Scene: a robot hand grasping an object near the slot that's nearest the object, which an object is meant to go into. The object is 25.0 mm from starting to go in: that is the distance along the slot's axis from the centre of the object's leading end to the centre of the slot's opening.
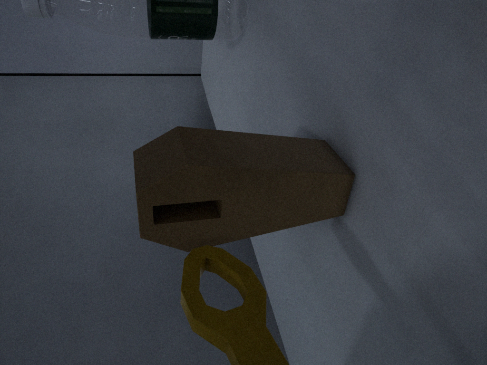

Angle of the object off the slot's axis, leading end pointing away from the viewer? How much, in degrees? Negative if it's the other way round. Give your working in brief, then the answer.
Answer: Leading end at (199,253)
30 mm back along its center line: (231,313)
If it were straight, that would be at (214,315)
The difference has a component of 4.8 px away from the viewer
At about 1.79 px/mm, that's 4.8 / 1.79 = 2.7 mm
Its back end leans asin(2.7 / 30) = 5° that way, so its leading end points toward the viewer
Final answer: -5
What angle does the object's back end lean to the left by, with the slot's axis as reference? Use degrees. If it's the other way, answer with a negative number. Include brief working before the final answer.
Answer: Leading end at (199,253)
30 mm back along its center line: (231,313)
If it were straight, that would be at (214,315)
The difference has a component of 17.7 px to the right
At about 2.93 px/mm, that's 17.7 / 2.93 = 6.0 mm
Its back end leans asin(6.0 / 30) = 12° that way, so its leading end points to the left
Final answer: -12
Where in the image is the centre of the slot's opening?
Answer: (188,212)
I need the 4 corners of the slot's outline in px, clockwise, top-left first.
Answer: (152,206), (221,199), (220,217), (153,224)
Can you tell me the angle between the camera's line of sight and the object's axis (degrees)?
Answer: 51
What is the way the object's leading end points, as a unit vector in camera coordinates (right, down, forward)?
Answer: [-0.45, -0.57, 0.69]
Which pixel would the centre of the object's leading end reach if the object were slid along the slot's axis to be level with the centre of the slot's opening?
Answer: (190,214)
